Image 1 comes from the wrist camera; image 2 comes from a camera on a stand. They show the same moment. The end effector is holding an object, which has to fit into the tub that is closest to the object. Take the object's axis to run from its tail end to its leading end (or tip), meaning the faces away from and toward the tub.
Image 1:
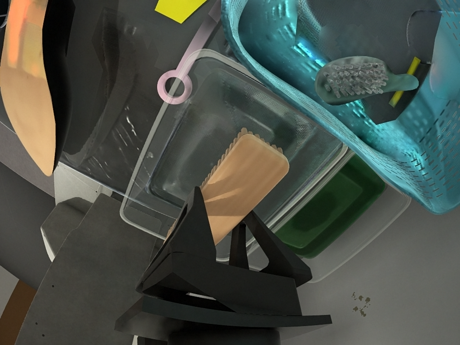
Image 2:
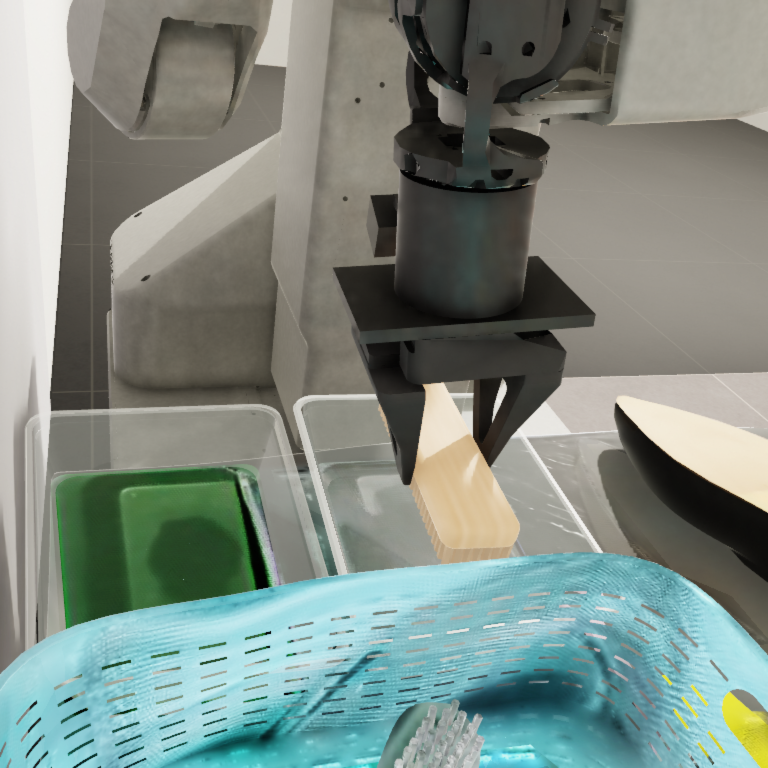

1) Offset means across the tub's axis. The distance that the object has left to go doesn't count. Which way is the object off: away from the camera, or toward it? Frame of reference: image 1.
away
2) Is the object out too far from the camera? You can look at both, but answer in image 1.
Yes
